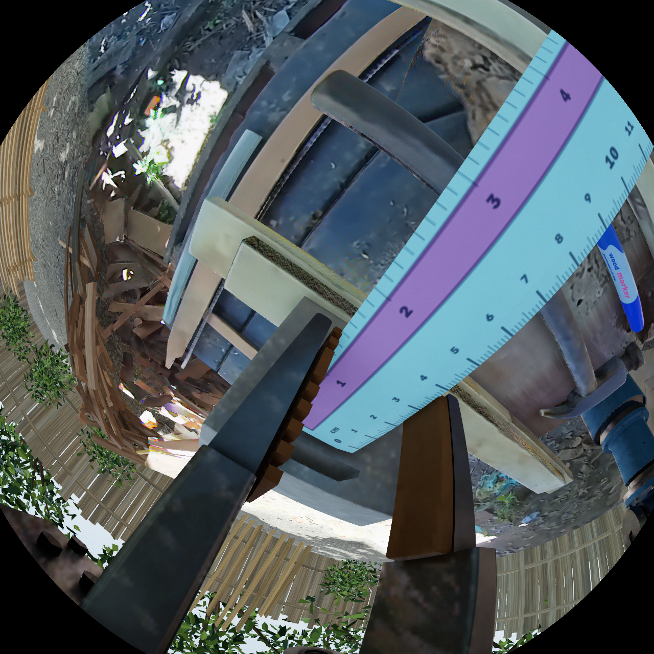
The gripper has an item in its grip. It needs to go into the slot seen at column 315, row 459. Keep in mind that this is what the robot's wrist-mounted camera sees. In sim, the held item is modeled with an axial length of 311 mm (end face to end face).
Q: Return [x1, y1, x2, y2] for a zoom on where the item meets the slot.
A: [190, 140, 560, 510]
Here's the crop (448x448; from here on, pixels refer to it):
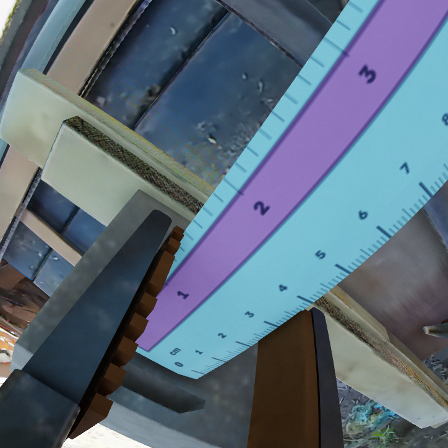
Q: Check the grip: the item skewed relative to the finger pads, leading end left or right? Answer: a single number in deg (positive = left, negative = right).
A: 0
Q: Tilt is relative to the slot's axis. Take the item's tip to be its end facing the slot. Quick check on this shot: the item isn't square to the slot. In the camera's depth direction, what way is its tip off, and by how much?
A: Away from the camera, 4°
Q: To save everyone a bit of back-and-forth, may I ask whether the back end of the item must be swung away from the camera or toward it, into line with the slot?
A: Away
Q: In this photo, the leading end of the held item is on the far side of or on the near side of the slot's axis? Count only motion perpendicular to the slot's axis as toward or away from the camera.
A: Far side
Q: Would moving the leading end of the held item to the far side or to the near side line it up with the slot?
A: Near side
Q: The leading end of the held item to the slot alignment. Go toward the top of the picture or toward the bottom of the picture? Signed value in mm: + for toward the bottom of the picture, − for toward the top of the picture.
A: 6.0
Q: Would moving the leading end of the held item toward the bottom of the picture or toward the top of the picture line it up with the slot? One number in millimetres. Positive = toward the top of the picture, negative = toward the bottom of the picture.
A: -6.0
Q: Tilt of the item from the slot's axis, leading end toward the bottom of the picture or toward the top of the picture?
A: Up
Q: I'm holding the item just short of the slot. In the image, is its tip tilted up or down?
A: Up
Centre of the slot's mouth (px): (151, 387)
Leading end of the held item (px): (153, 357)
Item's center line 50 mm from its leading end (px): (274, 250)
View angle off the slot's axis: 33 degrees
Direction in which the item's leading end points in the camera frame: [-0.44, 0.65, 0.62]
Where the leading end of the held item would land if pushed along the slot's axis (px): (148, 362)
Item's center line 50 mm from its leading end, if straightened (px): (274, 237)
